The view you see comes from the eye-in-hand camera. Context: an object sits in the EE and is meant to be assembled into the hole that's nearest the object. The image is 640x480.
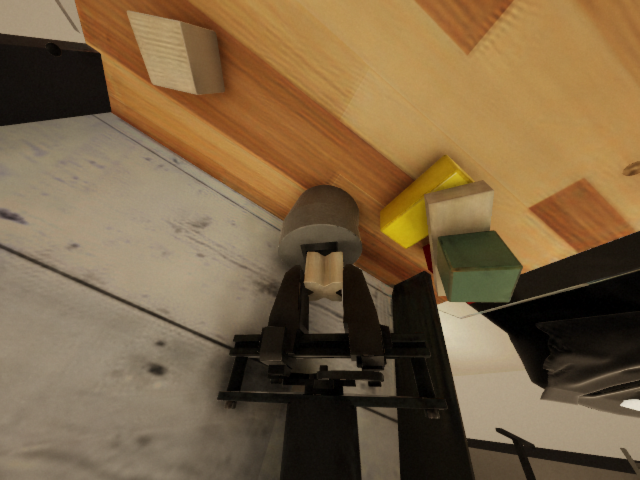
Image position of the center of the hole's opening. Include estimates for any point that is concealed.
(320, 254)

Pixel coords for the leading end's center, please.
(324, 262)

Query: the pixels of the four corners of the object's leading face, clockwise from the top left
(306, 250), (342, 251), (340, 272), (309, 271)

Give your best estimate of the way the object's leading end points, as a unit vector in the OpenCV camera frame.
[0.04, -0.71, 0.70]

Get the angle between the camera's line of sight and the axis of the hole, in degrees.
54

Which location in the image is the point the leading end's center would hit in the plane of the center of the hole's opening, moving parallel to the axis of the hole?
(324, 249)

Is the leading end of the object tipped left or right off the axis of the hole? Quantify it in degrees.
4° right

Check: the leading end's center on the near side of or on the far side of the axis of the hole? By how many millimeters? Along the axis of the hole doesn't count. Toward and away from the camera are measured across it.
5.5 mm to the near side

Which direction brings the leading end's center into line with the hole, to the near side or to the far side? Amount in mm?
5.5 mm to the far side

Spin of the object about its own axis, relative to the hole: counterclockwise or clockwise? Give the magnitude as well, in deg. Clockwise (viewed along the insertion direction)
3° clockwise

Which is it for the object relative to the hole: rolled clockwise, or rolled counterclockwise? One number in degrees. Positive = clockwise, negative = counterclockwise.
3

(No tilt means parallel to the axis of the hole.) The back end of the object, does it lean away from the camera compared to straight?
No
